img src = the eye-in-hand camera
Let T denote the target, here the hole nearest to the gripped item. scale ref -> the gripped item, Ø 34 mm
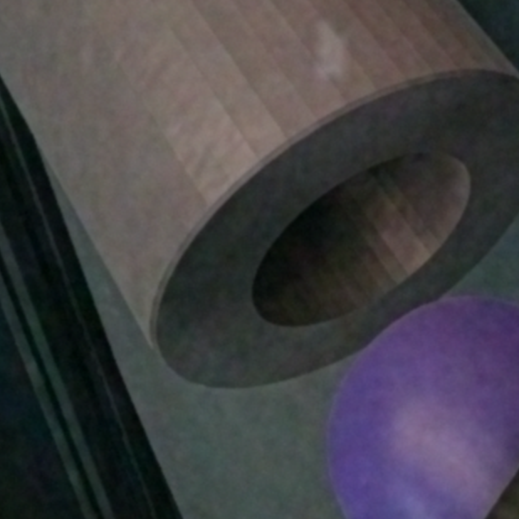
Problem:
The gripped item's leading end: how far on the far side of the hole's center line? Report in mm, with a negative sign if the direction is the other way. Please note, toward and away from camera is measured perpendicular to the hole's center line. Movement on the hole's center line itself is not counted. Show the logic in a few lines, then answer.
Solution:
Leading end at (379, 346), hole at (365, 242)
Gap along the axis ≈ 22.0 mm
Pushed straight in, it lands at (292, 216)
Its miss has a component of 62.2 px to the near side
Scale that way ≈ 3.52 px/mm
Offset = 62.2 / 3.52 = 17.7 mm
Answer: -17.7
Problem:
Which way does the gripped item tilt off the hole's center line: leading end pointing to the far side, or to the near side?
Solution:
near side
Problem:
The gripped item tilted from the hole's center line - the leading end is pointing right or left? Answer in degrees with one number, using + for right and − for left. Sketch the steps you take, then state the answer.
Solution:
Leading end at (379, 346)
20 mm back along its center line: (493, 463)
If it were straight, that would be at (468, 479)
The difference has a component of 29.5 px right
At about 8.75 px/mm, that's 29.5 / 8.75 = 3.4 mm
Its rear end leans asin(3.4 / 20) = 10° that way, so its leading end points left
Answer: -10
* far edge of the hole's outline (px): (393, 287)
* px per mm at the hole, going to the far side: 3.2
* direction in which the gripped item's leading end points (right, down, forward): [-0.69, -0.62, 0.37]
